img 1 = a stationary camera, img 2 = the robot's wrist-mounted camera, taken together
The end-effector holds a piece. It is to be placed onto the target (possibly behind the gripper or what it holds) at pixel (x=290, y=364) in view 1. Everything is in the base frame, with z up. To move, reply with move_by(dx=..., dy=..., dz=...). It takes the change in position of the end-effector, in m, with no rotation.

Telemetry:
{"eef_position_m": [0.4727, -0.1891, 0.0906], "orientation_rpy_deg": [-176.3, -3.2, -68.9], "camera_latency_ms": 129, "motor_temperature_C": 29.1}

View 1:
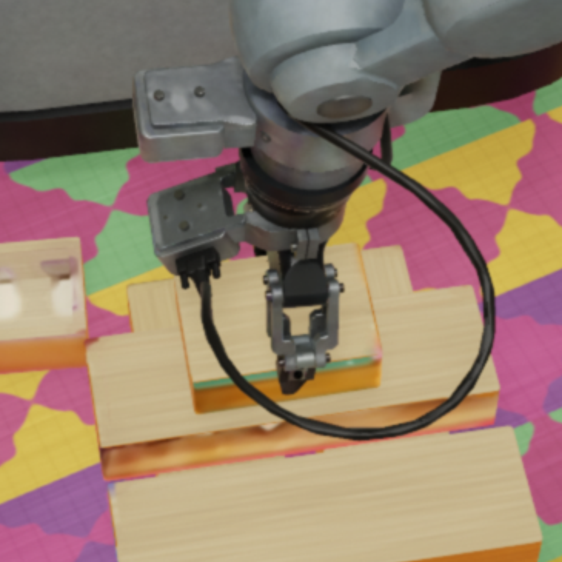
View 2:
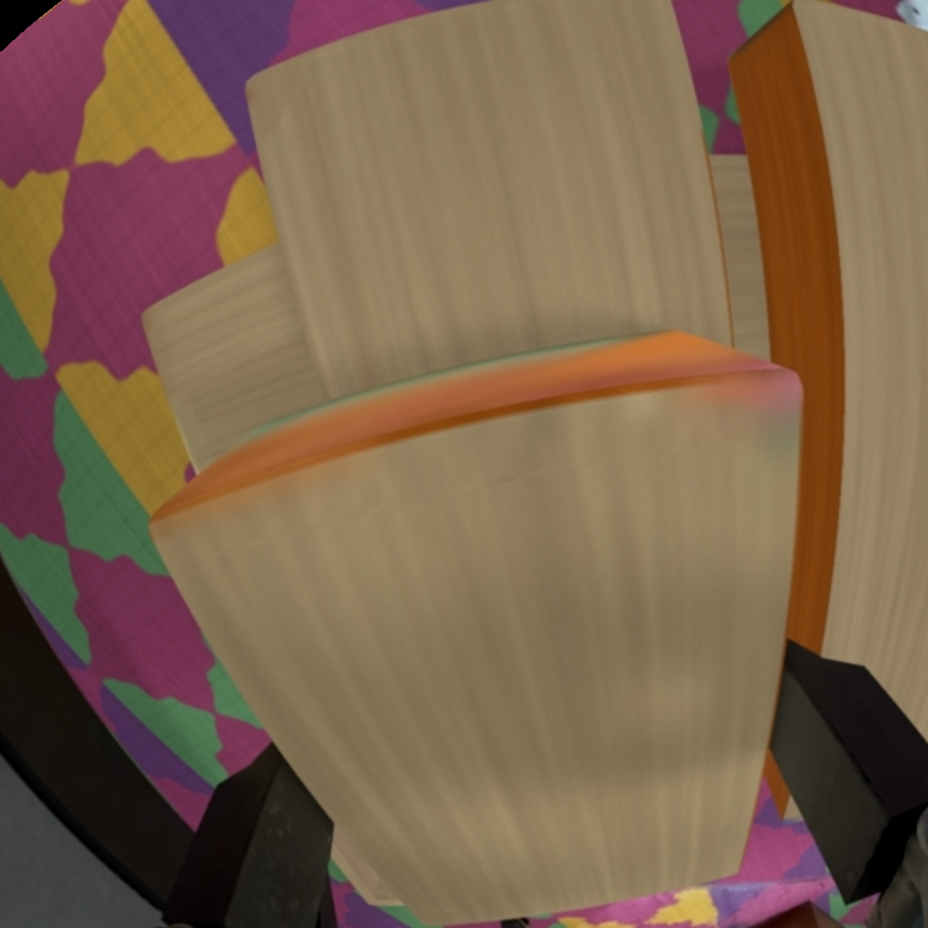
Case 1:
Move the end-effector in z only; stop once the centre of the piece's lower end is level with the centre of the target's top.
move_by(dx=0.0000, dy=0.0000, dz=-0.0062)
